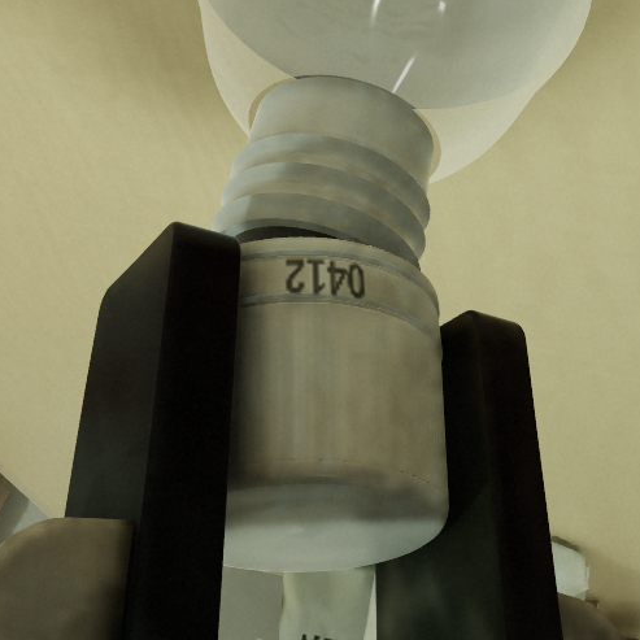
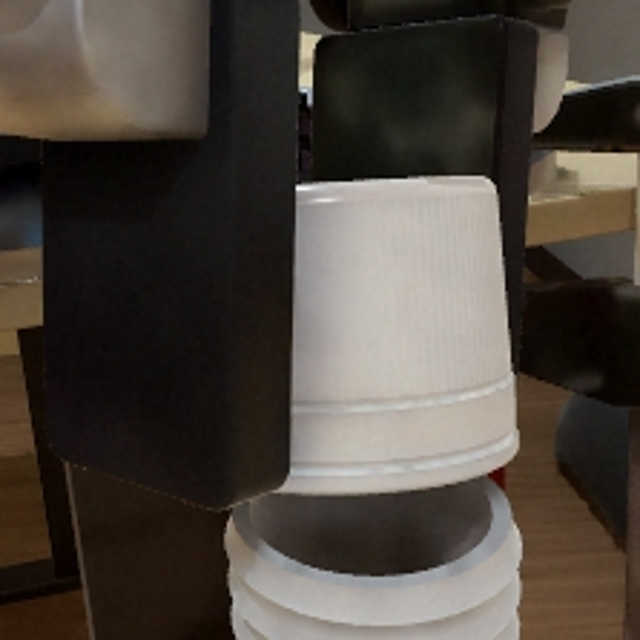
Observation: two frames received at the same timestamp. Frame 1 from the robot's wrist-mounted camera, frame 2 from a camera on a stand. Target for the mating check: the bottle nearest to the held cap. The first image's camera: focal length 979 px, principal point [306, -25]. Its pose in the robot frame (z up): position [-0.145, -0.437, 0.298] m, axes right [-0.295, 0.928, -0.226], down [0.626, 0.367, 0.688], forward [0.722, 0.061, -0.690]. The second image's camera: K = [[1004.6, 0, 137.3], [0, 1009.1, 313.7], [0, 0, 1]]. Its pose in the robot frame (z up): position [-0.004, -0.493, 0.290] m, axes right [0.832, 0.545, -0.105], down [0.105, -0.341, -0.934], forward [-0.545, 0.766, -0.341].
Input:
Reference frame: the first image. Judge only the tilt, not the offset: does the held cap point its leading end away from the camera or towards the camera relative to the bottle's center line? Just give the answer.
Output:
away

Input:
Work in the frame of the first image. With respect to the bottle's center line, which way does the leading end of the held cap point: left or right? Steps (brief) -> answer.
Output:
Leading end at [298, 309]
20 mm back along its center line: [300, 494]
If it were straight, that would be at [253, 490]
The difference has a component of 47.1 px right
At about 9.86 px/mm, that's 47.1 / 9.86 = 4.8 mm
Its back end leans asin(4.8 / 20) = 14° that way, so its leading end points left
Answer: left
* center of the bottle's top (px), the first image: [308, 276]
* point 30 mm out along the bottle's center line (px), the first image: [242, 540]
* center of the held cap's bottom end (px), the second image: [328, 444]
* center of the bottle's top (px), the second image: [367, 505]
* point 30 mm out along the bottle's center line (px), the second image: [357, 186]
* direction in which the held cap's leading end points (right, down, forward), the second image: [0.05, 0.99, 0.11]
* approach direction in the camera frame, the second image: [0.11, 0.93, 0.34]
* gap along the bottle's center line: 6.1 mm
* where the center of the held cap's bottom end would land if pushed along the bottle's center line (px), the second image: [331, 503]
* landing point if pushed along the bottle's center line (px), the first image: [310, 262]

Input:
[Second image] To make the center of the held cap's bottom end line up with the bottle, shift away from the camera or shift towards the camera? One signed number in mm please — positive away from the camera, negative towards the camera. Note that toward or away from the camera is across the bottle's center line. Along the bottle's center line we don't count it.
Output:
-0.5
